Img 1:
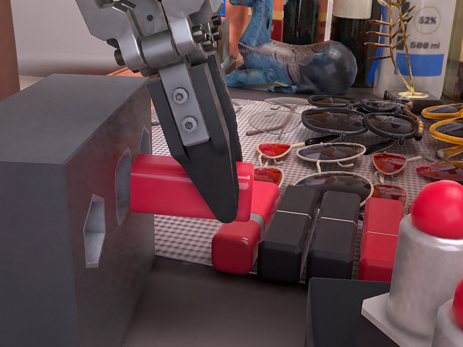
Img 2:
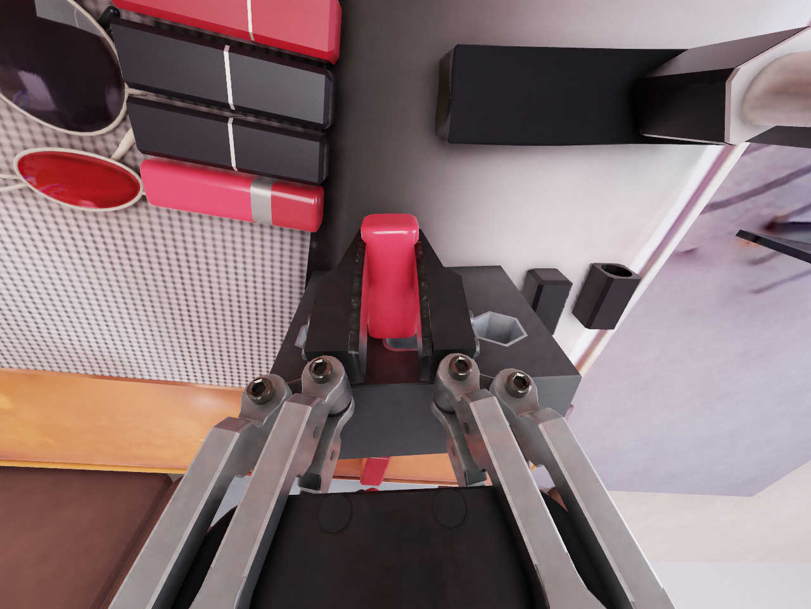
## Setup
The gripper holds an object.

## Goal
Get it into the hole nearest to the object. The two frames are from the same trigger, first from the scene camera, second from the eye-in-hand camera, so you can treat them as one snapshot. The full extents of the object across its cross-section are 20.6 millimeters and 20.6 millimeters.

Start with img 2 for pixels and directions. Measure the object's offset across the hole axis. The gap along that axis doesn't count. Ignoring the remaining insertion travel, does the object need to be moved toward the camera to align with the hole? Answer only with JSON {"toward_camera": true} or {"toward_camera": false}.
{"toward_camera": true}

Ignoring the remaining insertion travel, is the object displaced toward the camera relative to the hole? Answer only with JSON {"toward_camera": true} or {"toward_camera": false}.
{"toward_camera": false}

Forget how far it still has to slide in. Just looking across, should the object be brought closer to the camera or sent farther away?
closer

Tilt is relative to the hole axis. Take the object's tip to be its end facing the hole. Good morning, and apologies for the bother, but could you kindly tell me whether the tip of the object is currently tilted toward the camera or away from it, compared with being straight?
Toward

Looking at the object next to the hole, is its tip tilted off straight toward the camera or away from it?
Its tip is tilted off toward the camera.

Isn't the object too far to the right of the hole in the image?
No
